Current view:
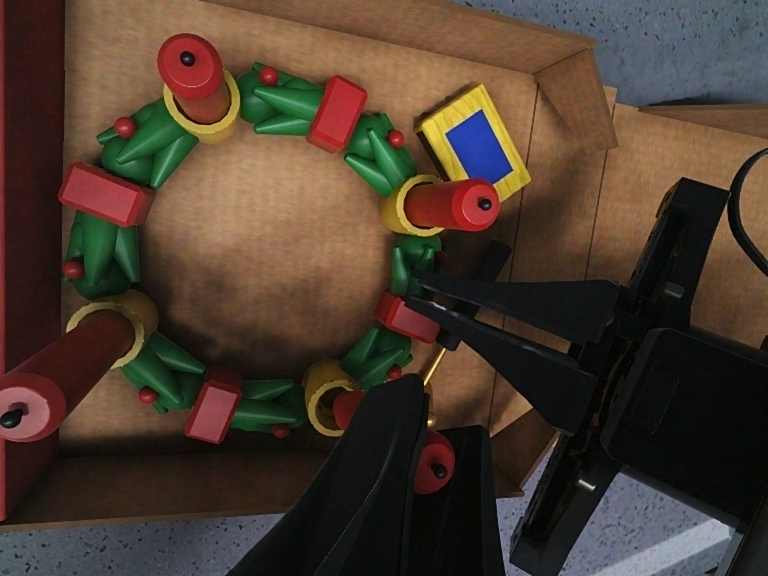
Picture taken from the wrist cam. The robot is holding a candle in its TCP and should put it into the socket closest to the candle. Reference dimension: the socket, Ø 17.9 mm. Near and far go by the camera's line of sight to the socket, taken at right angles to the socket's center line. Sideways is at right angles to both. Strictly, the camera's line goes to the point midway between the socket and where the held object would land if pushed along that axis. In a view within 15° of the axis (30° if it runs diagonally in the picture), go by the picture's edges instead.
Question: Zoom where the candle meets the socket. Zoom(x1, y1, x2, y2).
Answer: zoom(280, 340, 400, 460)
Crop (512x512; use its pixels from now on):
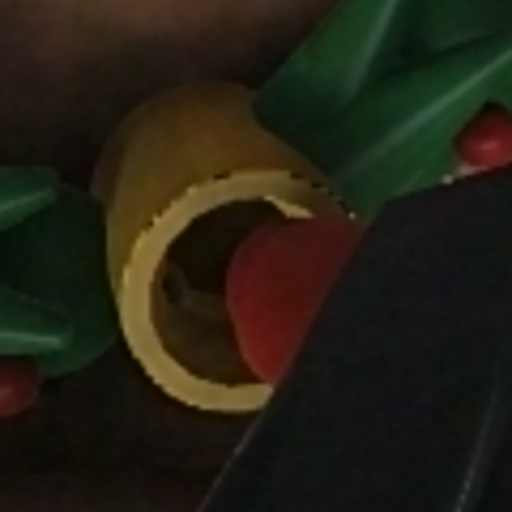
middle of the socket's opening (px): [248, 292]
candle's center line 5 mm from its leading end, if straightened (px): [294, 301]
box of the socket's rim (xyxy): [150, 198, 345, 385]
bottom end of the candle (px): [284, 279]

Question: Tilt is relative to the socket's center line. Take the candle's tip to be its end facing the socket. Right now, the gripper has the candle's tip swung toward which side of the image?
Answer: Left

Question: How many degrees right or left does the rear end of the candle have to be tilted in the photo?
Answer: 11° left.
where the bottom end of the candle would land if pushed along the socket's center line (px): [276, 263]

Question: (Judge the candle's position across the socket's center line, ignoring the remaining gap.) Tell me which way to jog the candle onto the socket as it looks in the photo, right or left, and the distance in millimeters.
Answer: Left, 3.4 millimeters
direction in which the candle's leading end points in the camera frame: [-0.39, 0.00, 0.92]
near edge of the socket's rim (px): [210, 208]

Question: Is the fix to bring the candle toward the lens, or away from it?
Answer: Away from the lens, 1.4 mm.

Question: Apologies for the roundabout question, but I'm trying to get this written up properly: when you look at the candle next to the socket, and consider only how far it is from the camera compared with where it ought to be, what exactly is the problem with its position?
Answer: It's too close to the camera
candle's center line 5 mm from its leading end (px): [301, 291]

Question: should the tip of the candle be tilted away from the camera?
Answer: no

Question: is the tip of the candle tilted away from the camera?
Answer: yes
